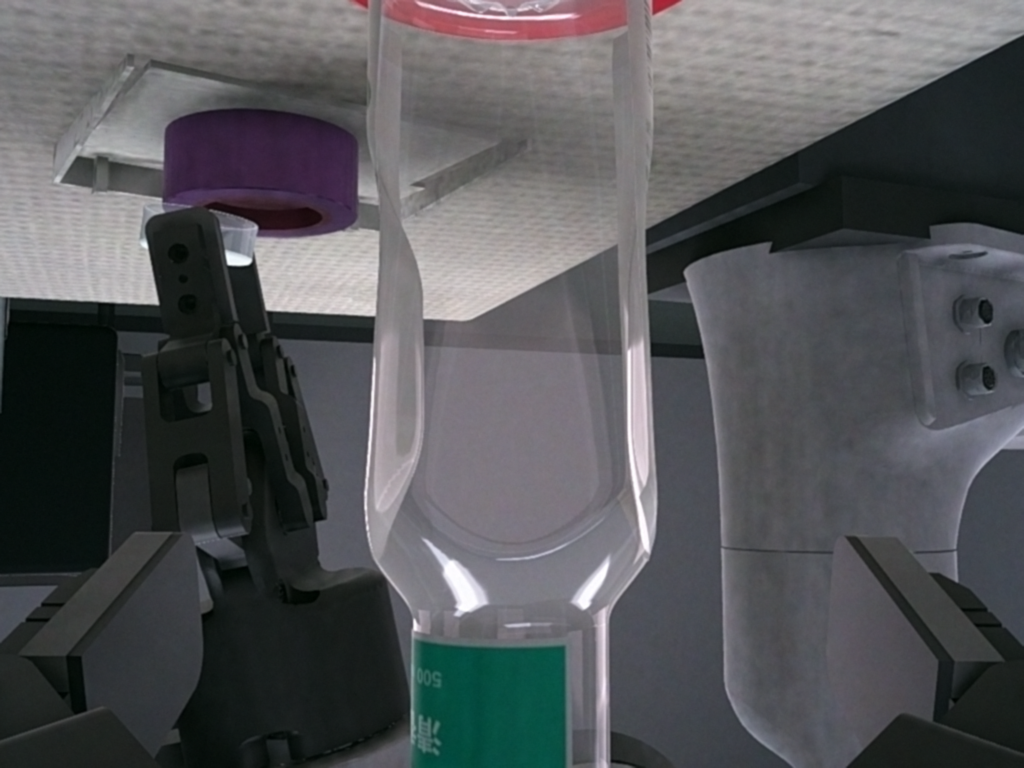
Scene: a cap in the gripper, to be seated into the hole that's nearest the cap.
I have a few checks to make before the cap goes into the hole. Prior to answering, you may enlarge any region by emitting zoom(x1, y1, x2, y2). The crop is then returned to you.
zoom(0, 0, 480, 480)
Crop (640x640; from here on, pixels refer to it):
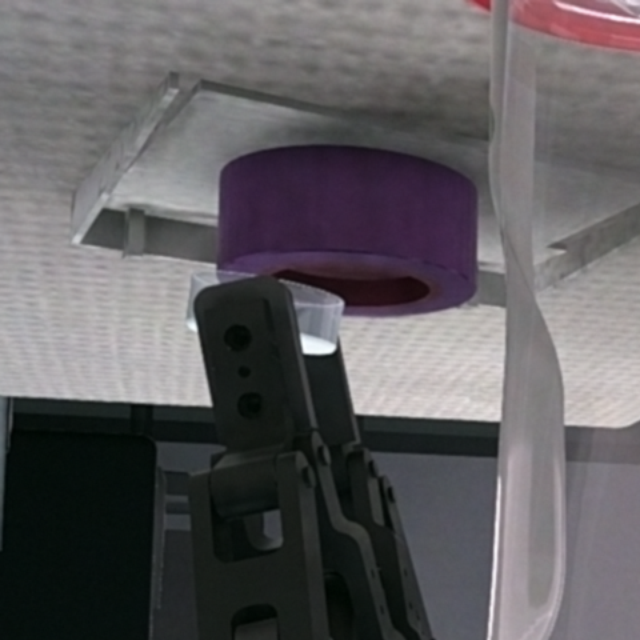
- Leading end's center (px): [269, 289]
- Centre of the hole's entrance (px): [349, 287]
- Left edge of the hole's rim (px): [265, 281]
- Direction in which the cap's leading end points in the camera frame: [0.14, -0.99, 0.04]
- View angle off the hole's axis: 75.5 degrees
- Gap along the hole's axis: 0.007 m
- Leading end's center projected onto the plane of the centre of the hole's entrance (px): [269, 263]
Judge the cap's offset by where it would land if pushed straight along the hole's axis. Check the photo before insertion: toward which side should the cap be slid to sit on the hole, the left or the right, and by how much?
The right, 20 mm
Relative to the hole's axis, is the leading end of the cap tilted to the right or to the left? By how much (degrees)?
Right, 7.0 degrees
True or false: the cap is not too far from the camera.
True
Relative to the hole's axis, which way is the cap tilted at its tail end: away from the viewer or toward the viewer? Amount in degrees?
Away, 5.8 degrees
